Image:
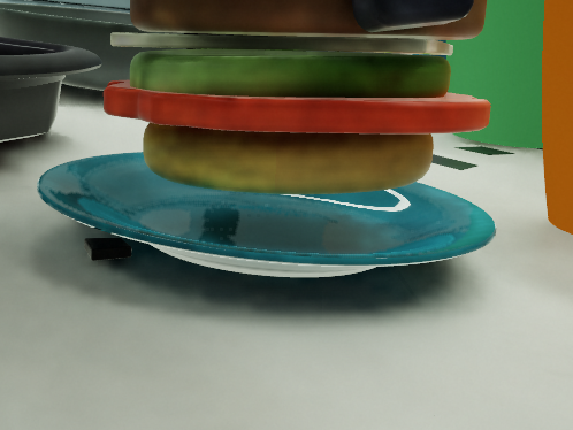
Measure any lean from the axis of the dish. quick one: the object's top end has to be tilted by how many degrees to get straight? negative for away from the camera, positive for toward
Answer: +2°
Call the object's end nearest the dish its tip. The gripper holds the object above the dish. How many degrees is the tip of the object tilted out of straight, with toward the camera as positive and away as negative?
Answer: +2°
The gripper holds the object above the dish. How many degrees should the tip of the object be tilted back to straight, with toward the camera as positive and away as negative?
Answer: -2°
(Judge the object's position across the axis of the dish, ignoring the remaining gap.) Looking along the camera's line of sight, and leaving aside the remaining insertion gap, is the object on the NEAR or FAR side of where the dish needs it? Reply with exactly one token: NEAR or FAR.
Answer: NEAR
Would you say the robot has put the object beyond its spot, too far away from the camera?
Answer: No
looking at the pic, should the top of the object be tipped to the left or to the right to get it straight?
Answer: right
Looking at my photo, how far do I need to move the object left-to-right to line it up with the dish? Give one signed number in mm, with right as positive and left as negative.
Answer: -3.7 mm
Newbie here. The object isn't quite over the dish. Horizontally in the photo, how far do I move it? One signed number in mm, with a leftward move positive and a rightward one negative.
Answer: +3.7 mm
